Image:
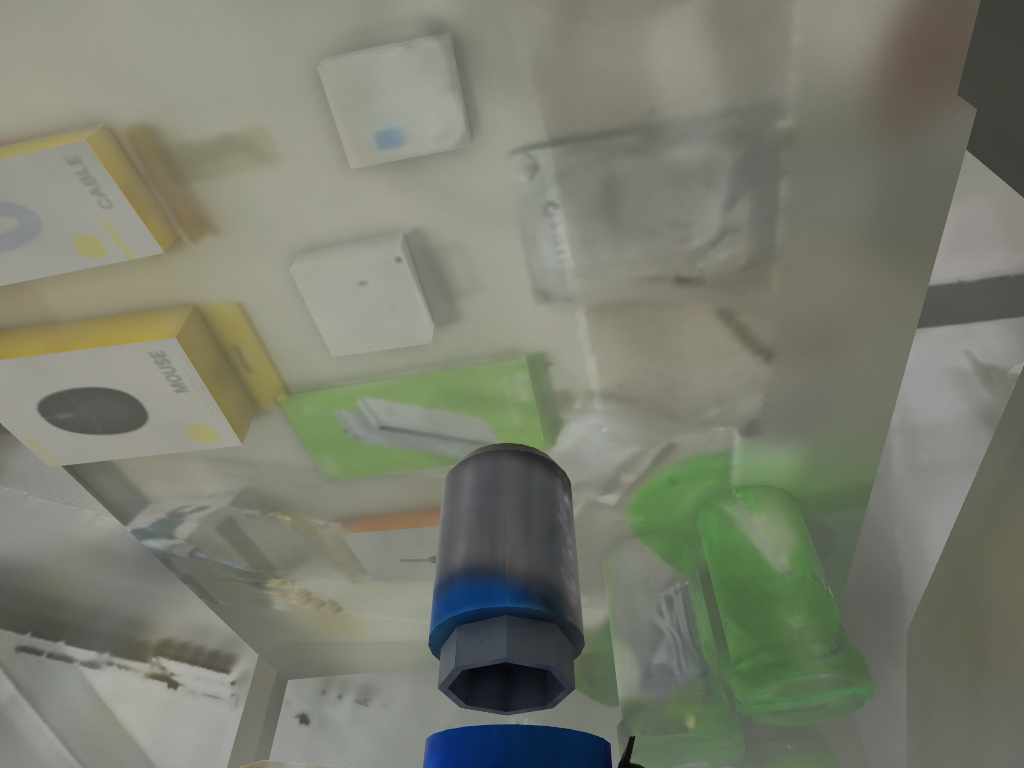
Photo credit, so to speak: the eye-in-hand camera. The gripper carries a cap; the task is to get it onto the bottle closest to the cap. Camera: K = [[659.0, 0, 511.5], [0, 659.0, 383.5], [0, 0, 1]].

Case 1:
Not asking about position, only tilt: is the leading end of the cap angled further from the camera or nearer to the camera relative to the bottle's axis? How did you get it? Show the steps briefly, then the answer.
If it were straight, the cap would be seen about 72° from end-on
It's seen about 79° from end-on
Its back end leans 79 - 72 = 7° further from the camera, so its leading end points nearer to the camera
Final answer: Nearer

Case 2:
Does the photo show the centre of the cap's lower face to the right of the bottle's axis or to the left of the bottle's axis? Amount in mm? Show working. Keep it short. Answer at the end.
Leading end at [517, 746], bottle at [506, 689]
Gap along the axis ≈ 8.7 mm
Pushed straight on, it lands at [517, 683]
Its miss has a component of 11.2 px to the right
Scale that way ≈ 6.64 px/mm
Offset = 11.2 / 6.64 = 1.7 mm
Final answer: 1.7 mm right

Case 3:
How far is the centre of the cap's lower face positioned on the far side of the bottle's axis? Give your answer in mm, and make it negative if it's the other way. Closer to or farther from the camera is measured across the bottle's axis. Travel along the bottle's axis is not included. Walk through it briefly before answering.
Leading end at [517, 746], bottle at [506, 689]
Gap along the axis ≈ 8.7 mm
Pushed straight on, it lands at [517, 683]
Its miss has a component of 5.8 px nearer to the camera
Scale that way ≈ 2.75 px/mm
Offset = 5.8 / 2.75 = 2.1 mm
Final answer: -2.1

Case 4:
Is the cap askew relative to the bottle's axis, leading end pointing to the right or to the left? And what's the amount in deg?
1° right
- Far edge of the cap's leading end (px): [517, 764]
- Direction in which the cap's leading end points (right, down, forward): [0.02, -0.77, 0.64]
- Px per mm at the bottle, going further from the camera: 2.7
